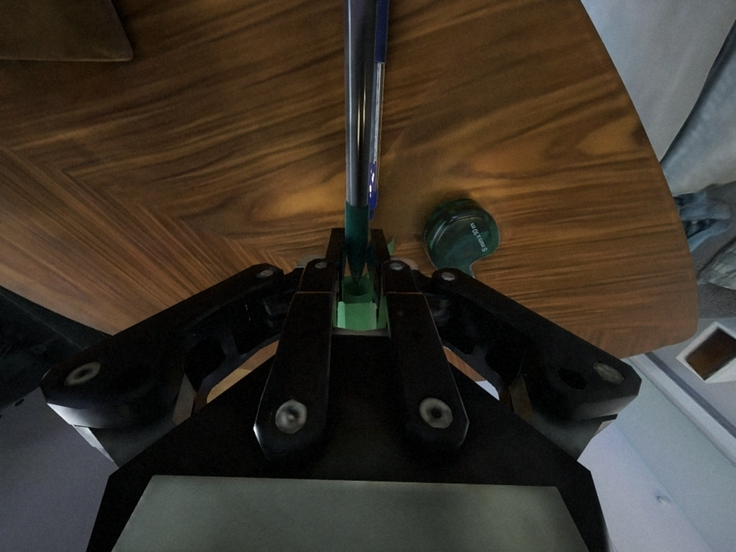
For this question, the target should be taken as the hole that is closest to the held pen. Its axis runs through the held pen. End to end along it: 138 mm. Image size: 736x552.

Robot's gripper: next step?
Swing the held pen's rear end 7 deg away from the viewer, pivoting on its leading end. Move the held pen 0.46 cm toward the viewer. Then slide it straight in.
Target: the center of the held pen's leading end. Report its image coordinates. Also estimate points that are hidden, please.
(356, 281)
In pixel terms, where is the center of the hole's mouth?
(355, 288)
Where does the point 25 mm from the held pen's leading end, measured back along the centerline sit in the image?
(356, 248)
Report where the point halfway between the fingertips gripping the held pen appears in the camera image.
(356, 245)
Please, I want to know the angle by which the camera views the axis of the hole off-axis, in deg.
48 deg
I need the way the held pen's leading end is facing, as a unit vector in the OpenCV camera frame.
[-0.05, 0.69, 0.72]
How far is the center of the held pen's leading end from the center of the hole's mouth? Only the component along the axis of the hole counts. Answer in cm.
0.14 cm
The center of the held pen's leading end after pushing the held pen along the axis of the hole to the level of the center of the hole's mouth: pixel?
(356, 283)
